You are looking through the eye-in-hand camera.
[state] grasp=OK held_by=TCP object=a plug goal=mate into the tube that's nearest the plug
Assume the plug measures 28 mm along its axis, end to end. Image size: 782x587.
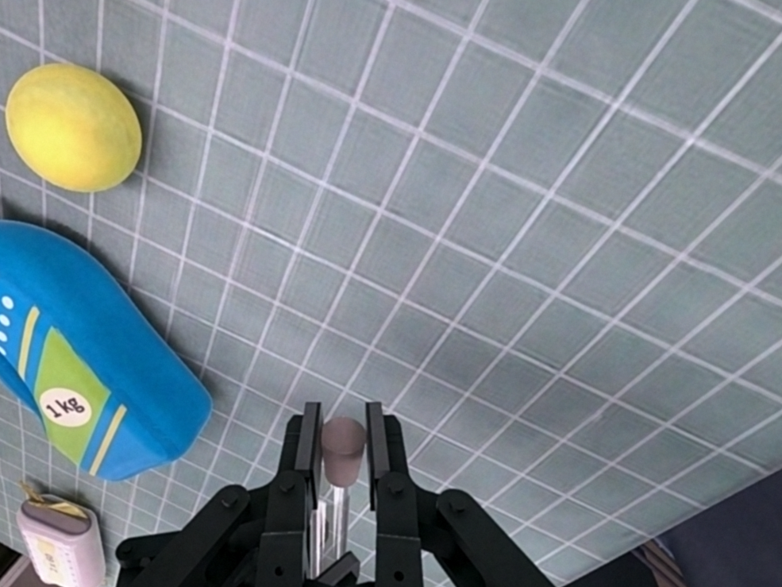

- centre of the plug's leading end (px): (341, 473)
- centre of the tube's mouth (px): (330, 484)
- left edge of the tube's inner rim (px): (312, 483)
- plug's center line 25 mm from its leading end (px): (343, 437)
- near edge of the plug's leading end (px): (341, 488)
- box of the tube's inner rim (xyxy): [312, 469, 349, 501]
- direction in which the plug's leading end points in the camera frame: [0.01, 0.82, 0.57]
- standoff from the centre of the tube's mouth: 4.9 mm
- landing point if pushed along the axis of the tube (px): (341, 480)
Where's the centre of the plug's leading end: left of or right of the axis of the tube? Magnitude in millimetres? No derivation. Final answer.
right, 4.7 mm
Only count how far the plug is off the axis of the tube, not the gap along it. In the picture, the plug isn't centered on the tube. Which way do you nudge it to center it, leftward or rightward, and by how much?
Leftward, 4.7 mm
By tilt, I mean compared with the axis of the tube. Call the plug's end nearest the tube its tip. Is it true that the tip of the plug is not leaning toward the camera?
Yes
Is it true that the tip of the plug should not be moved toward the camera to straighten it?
No
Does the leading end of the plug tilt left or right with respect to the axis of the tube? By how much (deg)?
0°
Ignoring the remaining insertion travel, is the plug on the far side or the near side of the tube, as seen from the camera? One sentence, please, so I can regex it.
It is on the far side.
